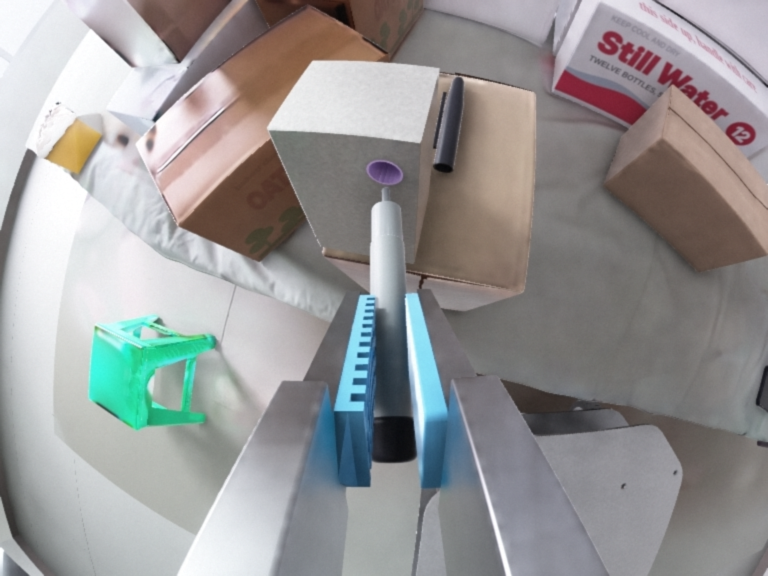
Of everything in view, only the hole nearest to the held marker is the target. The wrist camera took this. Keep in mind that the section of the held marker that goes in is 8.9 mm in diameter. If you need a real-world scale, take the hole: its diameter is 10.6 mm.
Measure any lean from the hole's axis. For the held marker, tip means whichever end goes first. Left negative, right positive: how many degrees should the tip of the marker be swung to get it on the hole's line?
13°
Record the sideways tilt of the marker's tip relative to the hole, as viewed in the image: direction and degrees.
Left, 13°
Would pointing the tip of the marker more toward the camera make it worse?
No
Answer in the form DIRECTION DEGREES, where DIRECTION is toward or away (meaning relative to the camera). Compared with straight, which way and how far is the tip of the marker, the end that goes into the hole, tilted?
away 9
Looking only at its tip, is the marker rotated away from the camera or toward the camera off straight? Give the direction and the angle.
Away from the camera, 9°
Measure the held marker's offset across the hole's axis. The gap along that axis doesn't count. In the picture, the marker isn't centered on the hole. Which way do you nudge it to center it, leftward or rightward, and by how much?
Leftward, 2 mm
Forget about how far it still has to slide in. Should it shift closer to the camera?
Yes
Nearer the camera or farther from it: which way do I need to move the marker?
Nearer the camera.
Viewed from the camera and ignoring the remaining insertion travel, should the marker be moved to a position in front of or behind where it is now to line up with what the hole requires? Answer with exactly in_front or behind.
in_front
